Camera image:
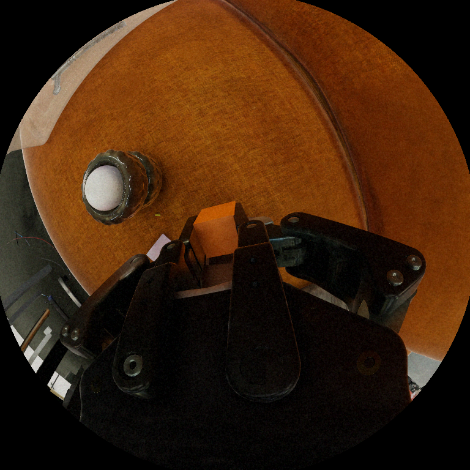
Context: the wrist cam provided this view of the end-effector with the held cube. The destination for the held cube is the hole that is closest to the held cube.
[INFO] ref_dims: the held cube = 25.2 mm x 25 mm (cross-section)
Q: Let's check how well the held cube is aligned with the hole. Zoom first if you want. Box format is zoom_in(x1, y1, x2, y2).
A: zoom_in(160, 180, 260, 280)
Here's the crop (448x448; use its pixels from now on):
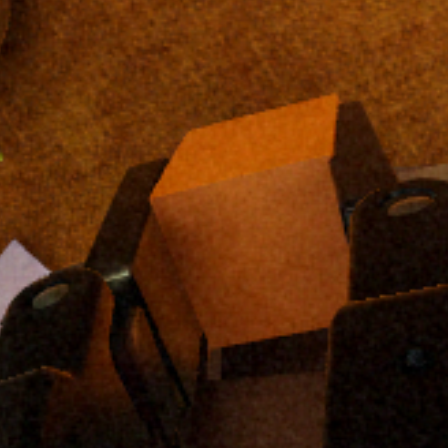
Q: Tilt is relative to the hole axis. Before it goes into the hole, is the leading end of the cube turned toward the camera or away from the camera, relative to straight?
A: toward
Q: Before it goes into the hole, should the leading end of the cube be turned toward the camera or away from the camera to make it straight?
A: away
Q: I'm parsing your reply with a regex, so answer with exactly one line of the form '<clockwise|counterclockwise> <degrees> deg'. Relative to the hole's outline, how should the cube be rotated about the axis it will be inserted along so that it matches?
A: counterclockwise 6.3 deg
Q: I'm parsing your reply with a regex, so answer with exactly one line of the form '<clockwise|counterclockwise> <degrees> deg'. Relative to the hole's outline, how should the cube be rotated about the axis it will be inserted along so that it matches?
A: counterclockwise 6.3 deg
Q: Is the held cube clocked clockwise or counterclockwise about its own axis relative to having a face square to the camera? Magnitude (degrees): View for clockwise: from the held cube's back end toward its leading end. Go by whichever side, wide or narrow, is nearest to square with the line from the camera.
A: 13.6° clockwise
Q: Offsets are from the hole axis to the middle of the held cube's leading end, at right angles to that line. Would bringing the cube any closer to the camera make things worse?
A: Yes
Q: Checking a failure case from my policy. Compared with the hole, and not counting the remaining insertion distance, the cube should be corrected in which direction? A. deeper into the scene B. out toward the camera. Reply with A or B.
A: A
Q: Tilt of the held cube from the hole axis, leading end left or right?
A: right
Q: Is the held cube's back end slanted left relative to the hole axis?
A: yes
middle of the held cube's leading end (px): (298, 287)
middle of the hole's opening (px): (297, 307)
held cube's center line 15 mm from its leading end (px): (270, 203)
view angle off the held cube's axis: 60.1°
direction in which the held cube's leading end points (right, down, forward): [0.25, 0.85, 0.47]
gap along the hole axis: 5.8 mm
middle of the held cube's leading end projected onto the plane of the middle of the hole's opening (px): (300, 314)
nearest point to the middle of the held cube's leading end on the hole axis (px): (295, 280)
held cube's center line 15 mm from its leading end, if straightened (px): (292, 208)
